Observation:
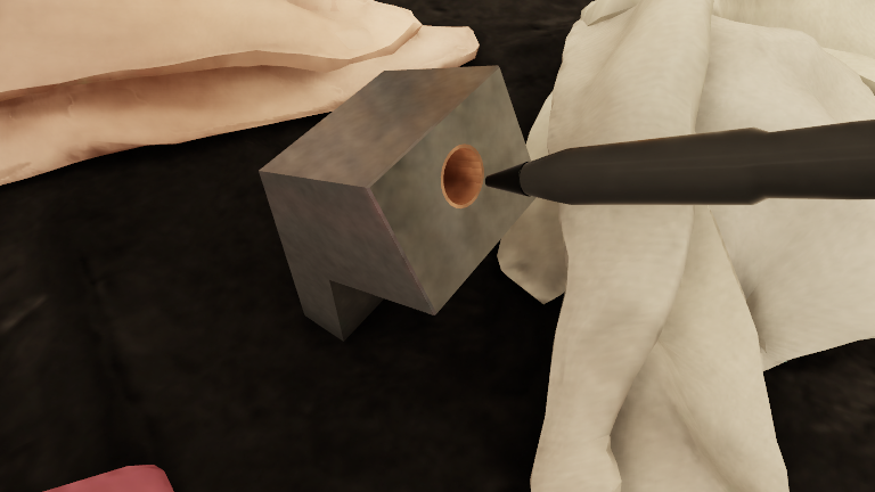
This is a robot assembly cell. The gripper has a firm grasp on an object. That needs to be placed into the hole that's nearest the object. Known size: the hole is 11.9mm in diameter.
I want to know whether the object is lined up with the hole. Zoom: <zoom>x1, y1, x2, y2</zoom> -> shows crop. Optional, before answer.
<zoom>340, 0, 670, 330</zoom>
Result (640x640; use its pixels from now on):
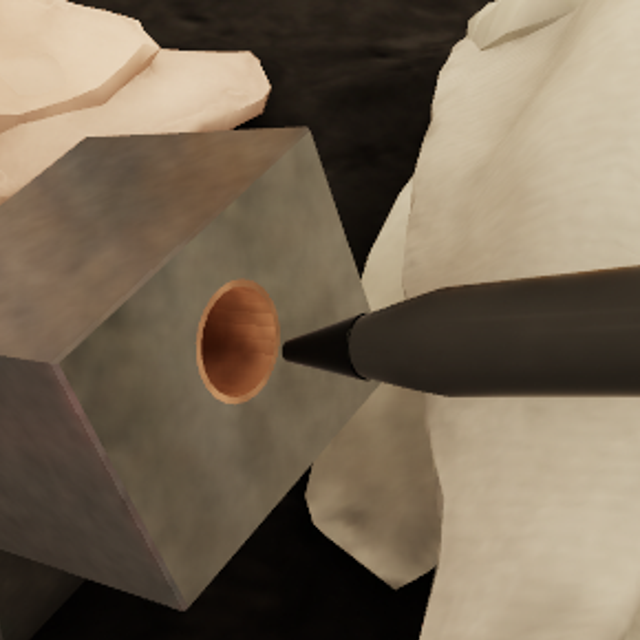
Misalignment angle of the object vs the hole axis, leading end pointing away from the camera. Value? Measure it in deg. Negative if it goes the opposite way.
1
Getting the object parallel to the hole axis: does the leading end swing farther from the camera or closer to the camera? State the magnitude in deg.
1° closer
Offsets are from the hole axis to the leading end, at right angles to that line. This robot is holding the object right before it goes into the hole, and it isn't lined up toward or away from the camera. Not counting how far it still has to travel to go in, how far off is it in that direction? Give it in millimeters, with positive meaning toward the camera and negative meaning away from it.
+1.8 mm
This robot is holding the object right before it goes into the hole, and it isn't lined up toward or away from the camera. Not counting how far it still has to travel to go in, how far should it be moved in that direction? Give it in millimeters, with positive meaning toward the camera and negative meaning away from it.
-1.8 mm
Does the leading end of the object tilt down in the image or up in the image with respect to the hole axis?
Down
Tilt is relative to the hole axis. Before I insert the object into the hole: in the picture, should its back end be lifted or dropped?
Dropped
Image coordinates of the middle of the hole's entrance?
[239, 342]
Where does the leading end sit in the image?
[288, 351]
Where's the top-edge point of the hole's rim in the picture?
[246, 286]
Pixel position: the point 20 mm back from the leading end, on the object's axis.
[458, 341]
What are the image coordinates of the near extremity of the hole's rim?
[201, 337]
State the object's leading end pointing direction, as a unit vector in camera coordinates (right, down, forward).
[-0.71, -0.03, 0.70]
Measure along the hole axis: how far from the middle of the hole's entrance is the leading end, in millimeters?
8.4 mm
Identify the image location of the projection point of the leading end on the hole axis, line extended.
[299, 349]
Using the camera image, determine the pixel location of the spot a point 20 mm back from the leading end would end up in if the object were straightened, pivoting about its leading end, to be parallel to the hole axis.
[457, 371]
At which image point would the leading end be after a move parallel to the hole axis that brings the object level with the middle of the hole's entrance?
[227, 344]
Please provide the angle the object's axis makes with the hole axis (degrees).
8
